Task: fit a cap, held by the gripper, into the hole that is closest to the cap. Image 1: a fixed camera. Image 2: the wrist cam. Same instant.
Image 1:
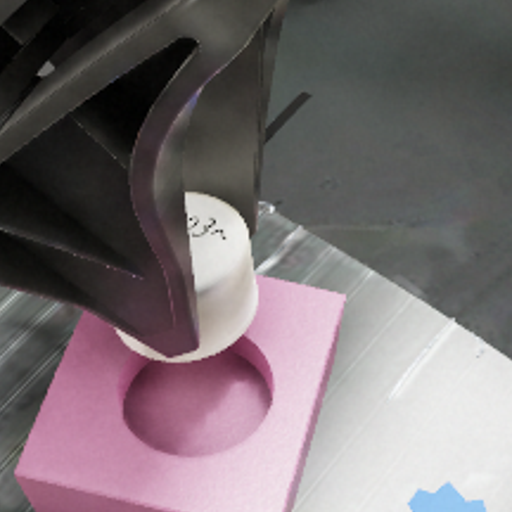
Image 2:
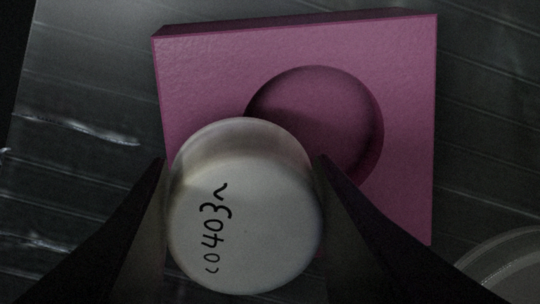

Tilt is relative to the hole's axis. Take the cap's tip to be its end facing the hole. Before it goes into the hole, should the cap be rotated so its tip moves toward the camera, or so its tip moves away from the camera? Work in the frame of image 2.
It should be rotated so its tip moves away from the camera.

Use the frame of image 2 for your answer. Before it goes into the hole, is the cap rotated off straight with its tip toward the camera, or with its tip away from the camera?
It's rotated with its tip toward the camera.

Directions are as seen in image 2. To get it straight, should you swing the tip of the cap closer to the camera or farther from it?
farther

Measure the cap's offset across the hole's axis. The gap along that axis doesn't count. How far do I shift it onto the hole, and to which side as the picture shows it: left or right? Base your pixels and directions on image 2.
23.1 mm to the right

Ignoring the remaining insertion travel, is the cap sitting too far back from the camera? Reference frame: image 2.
Yes.

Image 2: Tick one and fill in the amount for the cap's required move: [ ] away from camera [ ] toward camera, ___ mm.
Toward camera, 4.8 mm
